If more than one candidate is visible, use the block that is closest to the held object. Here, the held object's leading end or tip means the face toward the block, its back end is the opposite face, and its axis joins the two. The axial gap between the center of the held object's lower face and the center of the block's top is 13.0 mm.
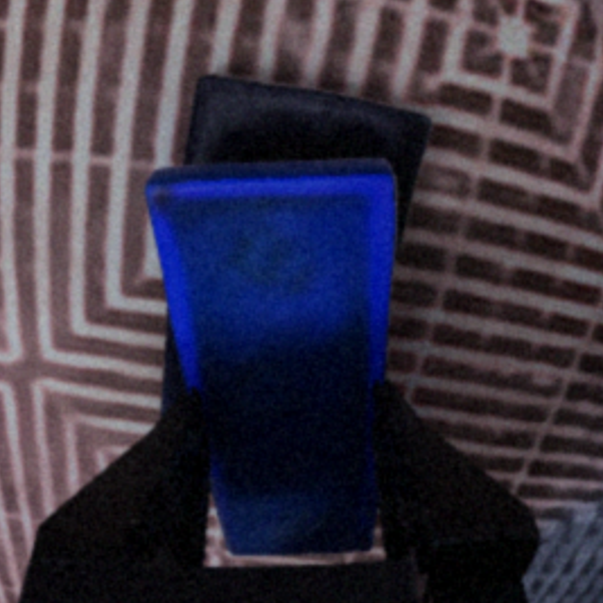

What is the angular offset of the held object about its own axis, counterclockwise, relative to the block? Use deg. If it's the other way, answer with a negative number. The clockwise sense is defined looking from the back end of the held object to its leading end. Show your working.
Across its leading end, its midline runs from (197, 397) to (381, 388)
Matched to the block, that would run from (196, 380) to (378, 404)
So it's rolled about 14° counterclockwise
Answer: 14
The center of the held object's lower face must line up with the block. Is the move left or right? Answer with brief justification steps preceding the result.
Leading end at (288, 393), block at (271, 331)
Gap along the axis ≈ 13.0 mm
Pushed straight on, it lands at (288, 370)
Its miss has a component of 19.0 px right
Scale that way ≈ 3.22 px/mm
Offset = 19.0 / 3.22 = 5.9 mm
Answer: Left
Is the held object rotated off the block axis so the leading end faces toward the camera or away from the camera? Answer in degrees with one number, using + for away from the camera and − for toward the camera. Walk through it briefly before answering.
If it were straight, the held object would be seen about 34° from end-on
It's seen about 42° from end-on
Its back end leans 42 - 34 = 8° away from the camera, so its leading end points toward the camera
Answer: -8
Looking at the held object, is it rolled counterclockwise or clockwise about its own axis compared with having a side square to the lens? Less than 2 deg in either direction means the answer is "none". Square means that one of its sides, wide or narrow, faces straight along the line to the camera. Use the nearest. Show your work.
Across its leading end, its midline runs from (197, 397) to (381, 388)
Square to the camera, that would run from (196, 392) to (381, 393)
So it's rolled about 4° counterclockwise
Answer: Counterclockwise
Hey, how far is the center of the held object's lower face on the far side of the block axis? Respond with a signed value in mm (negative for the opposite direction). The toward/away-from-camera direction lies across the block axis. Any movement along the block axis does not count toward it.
13.8
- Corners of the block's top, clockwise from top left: (195, 74), (434, 119), (325, 510), (156, 487)
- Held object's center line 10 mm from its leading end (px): (288, 416)
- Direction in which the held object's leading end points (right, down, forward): [-0.02, -0.65, 0.76]
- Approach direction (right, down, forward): [-0.02, -0.53, 0.85]
